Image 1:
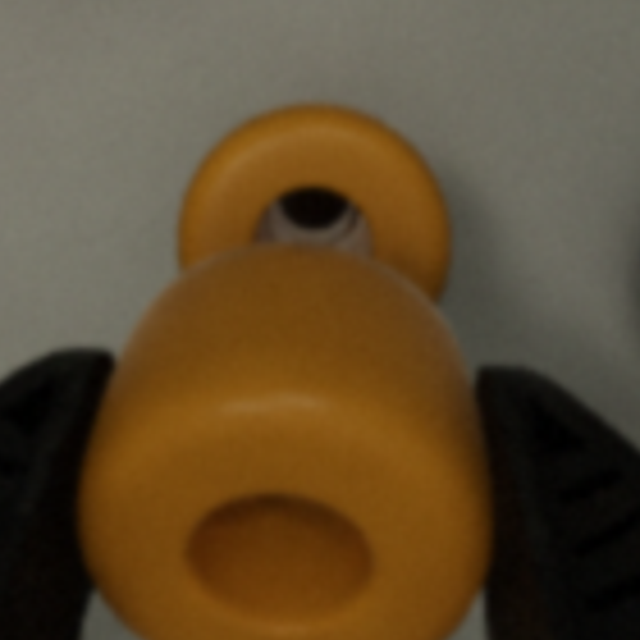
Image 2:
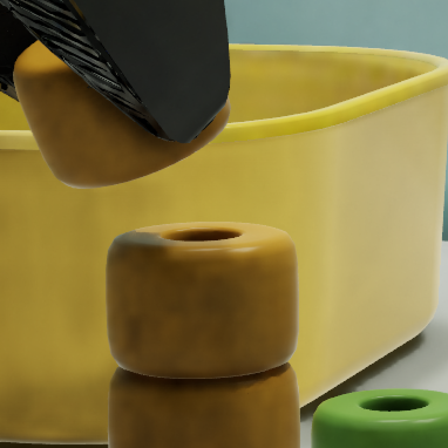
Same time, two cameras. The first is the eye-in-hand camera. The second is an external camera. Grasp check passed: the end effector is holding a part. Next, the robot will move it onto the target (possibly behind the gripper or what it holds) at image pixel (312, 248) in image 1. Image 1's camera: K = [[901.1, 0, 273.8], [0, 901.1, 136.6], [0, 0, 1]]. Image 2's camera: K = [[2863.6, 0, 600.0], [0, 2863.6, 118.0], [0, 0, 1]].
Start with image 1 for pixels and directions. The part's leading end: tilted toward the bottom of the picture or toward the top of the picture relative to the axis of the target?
Up
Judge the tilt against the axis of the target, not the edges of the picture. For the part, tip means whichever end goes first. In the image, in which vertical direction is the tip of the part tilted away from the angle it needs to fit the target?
Up
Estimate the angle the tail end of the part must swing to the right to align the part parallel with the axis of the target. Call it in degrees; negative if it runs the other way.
+1.0
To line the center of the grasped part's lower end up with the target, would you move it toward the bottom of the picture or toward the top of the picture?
Up
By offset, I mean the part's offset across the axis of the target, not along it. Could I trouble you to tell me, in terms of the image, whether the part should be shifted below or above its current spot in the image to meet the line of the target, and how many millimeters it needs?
Above, 8 mm
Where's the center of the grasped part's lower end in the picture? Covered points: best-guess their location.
[295, 371]
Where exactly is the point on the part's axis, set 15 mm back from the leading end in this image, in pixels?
[283, 515]
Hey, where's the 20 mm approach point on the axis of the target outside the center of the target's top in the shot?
[308, 291]
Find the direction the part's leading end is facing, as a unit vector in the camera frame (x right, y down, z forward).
[0.07, -0.41, 0.91]
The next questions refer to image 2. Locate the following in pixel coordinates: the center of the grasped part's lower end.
[146, 150]
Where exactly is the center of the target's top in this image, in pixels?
[201, 233]
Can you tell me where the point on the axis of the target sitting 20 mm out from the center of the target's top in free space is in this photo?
[198, 98]
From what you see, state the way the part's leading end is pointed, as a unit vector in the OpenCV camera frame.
[0.31, 0.89, 0.34]
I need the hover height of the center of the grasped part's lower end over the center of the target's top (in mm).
13 mm
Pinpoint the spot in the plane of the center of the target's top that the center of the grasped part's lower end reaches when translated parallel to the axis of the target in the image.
[149, 238]
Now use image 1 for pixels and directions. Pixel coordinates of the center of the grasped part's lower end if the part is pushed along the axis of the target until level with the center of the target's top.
[300, 331]
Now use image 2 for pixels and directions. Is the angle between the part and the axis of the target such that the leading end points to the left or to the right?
Right
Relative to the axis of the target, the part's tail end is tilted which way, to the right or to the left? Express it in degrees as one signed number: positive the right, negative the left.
-19.4
